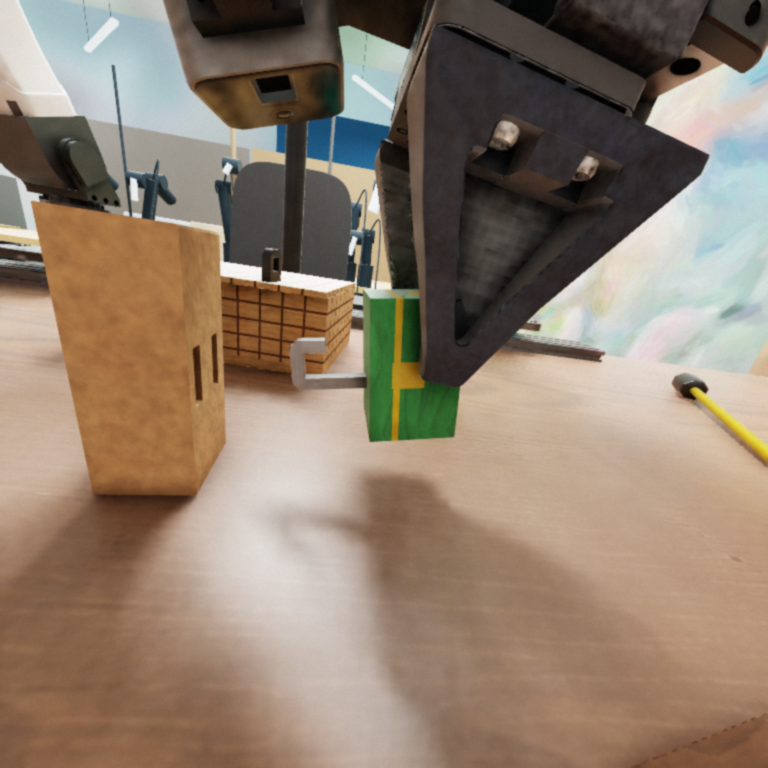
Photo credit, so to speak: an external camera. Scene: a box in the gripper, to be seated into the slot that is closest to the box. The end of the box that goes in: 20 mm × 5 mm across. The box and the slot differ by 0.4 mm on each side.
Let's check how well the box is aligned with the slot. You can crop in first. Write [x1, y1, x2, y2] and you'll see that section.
[160, 170, 480, 490]
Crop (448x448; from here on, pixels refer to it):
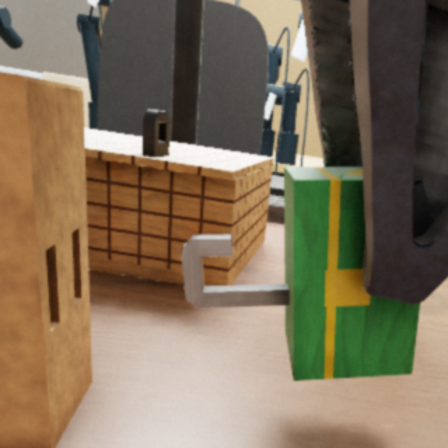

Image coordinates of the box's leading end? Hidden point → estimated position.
(184, 272)

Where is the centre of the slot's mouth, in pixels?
(77, 266)

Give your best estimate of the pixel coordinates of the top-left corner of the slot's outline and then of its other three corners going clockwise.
(71, 232), (79, 227), (81, 297), (75, 305)

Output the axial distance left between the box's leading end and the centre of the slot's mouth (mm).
29 mm

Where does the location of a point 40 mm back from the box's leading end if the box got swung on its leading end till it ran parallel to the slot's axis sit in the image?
(324, 285)

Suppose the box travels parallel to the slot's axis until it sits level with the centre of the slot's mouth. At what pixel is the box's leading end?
(69, 262)

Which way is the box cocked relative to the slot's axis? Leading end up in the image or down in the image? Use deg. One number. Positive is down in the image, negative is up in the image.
+7

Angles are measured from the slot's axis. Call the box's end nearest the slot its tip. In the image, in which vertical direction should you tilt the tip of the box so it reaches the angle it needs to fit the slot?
Up

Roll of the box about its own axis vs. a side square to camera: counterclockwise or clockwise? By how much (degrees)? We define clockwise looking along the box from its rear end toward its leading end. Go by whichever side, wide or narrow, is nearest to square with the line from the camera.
counterclockwise, 18°

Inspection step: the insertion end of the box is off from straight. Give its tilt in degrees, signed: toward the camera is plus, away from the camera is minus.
-4°

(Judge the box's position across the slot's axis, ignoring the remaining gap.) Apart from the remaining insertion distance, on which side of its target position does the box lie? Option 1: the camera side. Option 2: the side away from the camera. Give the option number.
1

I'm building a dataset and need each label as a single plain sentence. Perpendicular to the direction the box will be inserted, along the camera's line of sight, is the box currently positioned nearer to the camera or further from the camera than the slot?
It is positioned nearer to the camera.
